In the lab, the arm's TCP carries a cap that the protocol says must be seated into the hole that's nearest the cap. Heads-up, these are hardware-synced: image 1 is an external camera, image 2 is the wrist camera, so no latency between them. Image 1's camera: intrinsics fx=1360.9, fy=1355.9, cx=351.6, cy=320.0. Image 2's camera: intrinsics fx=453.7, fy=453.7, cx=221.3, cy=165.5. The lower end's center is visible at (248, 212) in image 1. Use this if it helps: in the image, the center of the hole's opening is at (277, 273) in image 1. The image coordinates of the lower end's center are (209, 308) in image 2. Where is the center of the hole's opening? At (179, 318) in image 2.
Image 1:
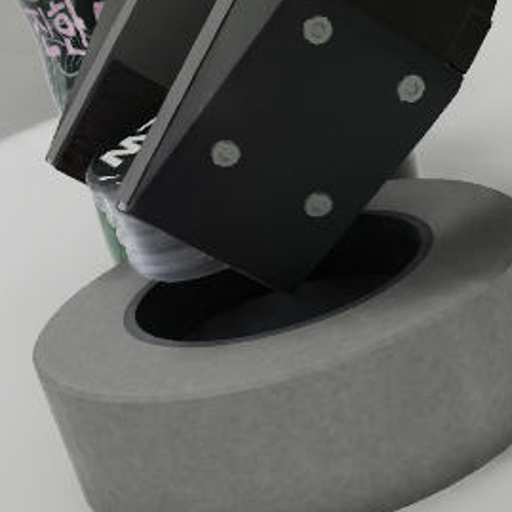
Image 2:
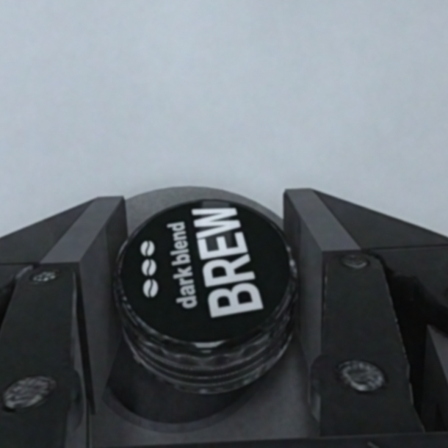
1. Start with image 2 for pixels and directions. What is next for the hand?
Tilt the cap's tail end 3.6 degrees to the left and 12.4 degrees nearer to the camera, pivoting on its lower end. Shift the cap 0.007 m to the left and 0.002 m further from the camera. Then guide it straight in.
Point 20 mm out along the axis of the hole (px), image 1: (239, 148)
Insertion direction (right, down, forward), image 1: [0.25, 0.89, 0.38]
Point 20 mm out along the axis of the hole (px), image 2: (170, 289)
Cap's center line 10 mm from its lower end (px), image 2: (207, 283)
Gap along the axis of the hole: 0.008 m
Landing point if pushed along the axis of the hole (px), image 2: (210, 319)
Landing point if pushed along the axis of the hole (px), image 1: (263, 261)
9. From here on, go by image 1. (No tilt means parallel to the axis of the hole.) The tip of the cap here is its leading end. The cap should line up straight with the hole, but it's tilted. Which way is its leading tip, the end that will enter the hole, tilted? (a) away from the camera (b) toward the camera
a
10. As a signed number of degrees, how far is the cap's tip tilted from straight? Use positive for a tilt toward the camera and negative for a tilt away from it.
-3.1°
